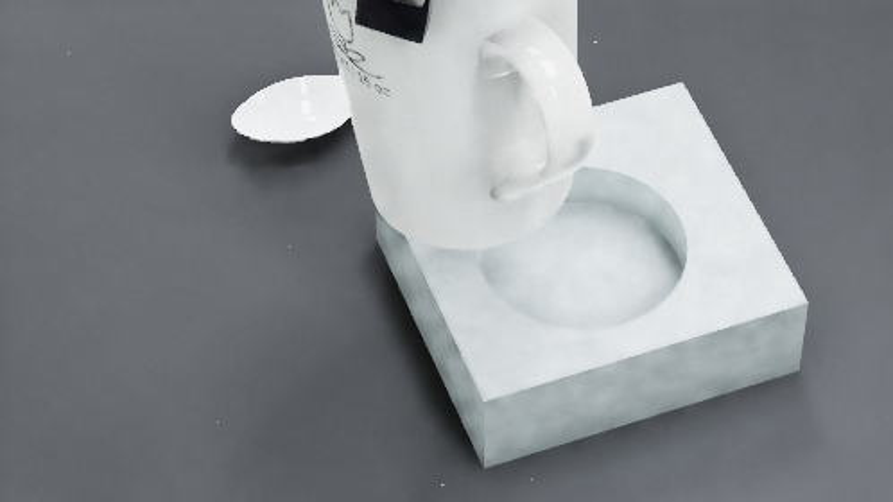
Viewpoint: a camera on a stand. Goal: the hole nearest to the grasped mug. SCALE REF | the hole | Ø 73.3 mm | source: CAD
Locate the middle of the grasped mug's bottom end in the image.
[471, 178]
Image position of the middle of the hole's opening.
[582, 246]
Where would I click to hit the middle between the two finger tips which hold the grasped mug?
[398, 14]
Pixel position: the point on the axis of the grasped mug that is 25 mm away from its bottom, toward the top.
[466, 125]
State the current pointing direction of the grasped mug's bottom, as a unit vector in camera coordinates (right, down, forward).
[0.05, 0.67, 0.74]
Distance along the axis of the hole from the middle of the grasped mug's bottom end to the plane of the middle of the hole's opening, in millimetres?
33.8 mm
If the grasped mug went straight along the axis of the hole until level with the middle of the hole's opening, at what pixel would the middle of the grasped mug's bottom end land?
[472, 242]
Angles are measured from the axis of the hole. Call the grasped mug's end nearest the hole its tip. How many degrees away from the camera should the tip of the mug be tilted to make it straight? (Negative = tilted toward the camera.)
3.9°
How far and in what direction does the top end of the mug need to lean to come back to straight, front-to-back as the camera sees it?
3.9° toward the camera
